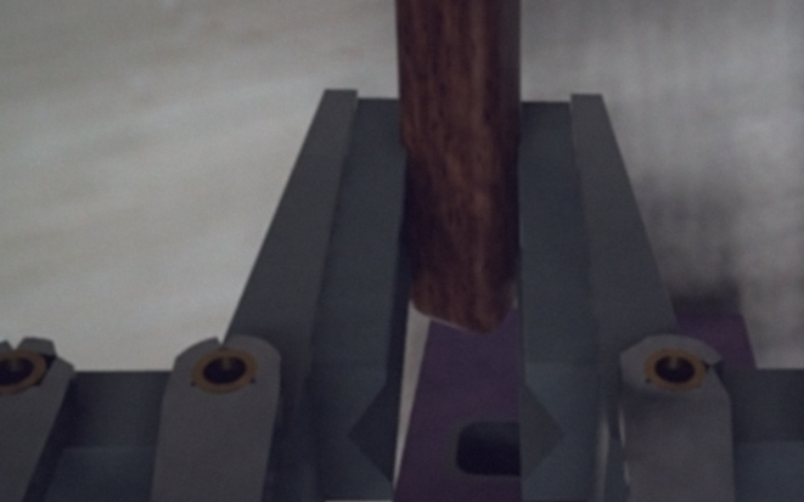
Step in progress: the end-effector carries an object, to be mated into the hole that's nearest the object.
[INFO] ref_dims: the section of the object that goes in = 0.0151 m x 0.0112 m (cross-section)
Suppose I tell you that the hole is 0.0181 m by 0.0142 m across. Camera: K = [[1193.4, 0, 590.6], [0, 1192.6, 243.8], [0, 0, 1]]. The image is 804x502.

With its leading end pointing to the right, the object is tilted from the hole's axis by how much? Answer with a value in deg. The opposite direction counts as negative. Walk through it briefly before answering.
Leading end at (462, 313)
30 mm back along its center line: (460, 137)
If it were straight, that would be at (461, 121)
The difference has a component of 0.3 px to the right
At about 7.49 px/mm, that's 0.3 / 7.49 = 0.0 mm
Its rear end leans asin(0.0 / 30) = 0° that way
So: 0

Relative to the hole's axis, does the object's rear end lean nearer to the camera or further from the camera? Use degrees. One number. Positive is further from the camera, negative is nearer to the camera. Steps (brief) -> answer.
Leading end at (462, 313)
30 mm back along its center line: (460, 137)
If it were straight, that would be at (461, 121)
The difference has a component of 13.2 px nearer to the camera
At about 2.65 px/mm, that's 13.2 / 2.65 = 5.0 mm
Its rear end leans asin(5.0 / 30) = 10° that way, so its leading end points further from the camera
So: -10

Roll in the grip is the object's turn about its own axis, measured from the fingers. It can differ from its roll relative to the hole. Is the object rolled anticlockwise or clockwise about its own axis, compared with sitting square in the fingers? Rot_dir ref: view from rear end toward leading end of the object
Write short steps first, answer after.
Across its leading end, its midline runs from (422, 299) to (503, 327)
Square in the fingers, that would run from (416, 313) to (509, 313)
So it's rolled about 29° clockwise
So: Clockwise

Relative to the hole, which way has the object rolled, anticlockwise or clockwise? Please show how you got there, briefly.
Across its leading end, its midline runs from (422, 299) to (503, 327)
Matched to the hole, that would run from (416, 311) to (509, 315)
So it's rolled about 25° clockwise
So: Clockwise
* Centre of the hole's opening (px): (514, 448)
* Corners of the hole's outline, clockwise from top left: (460, 421), (571, 423), (572, 477), (453, 474)
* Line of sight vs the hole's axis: 54°
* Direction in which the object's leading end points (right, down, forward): [-0.05, 0.81, 0.58]
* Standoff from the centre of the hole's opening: 24.5 mm
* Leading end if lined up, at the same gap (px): (516, 311)
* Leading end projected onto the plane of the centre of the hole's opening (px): (464, 450)
